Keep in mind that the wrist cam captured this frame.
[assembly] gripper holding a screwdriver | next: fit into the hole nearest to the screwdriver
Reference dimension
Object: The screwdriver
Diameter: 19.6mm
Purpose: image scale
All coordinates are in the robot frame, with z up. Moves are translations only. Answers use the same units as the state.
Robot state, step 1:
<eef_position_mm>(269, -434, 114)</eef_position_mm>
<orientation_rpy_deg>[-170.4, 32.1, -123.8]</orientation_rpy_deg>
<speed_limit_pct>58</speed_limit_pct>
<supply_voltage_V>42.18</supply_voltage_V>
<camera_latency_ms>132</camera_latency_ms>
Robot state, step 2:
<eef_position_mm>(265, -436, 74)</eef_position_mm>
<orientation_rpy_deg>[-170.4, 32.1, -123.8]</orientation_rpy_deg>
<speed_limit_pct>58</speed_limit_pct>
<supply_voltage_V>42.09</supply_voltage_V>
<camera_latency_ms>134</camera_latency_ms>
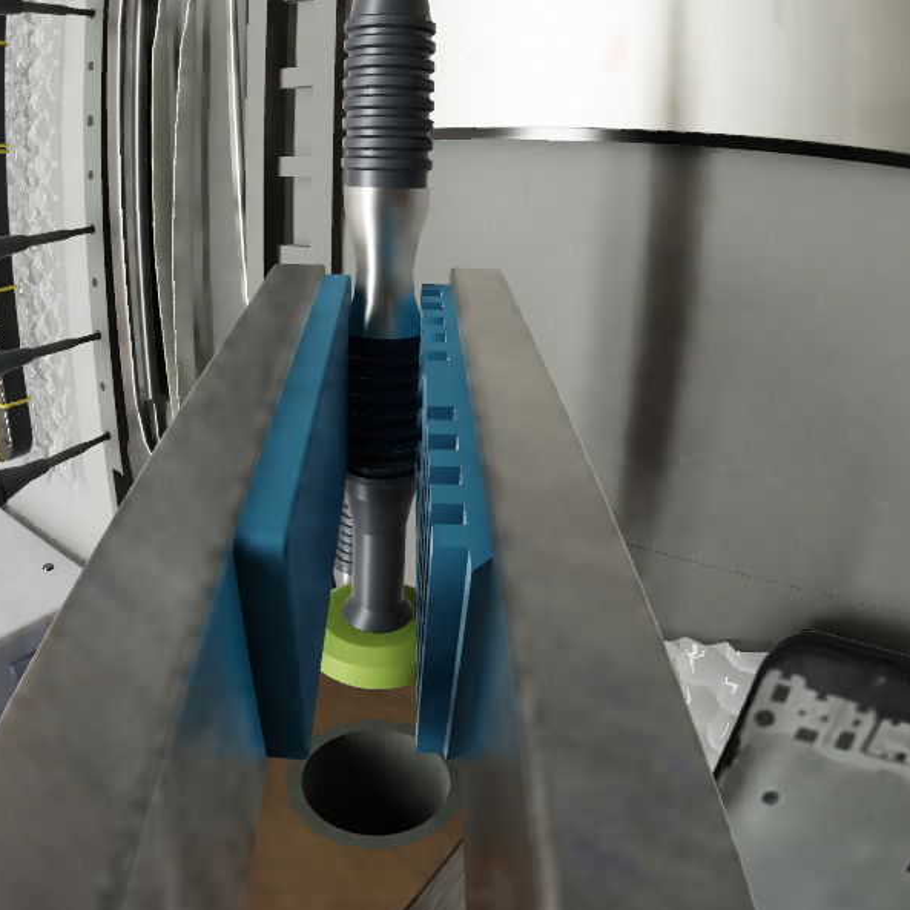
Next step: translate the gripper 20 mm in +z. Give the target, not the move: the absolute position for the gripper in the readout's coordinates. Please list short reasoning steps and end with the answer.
Now at (265, -436, 74)
Move by (0, 0, 20)
x: 265 + 0 = 265
y: -436 + 0 = -436
z: 74 + 20 = 94
Final answer: (265, -436, 94)

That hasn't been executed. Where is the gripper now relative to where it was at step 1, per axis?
(-4, -2, -40)
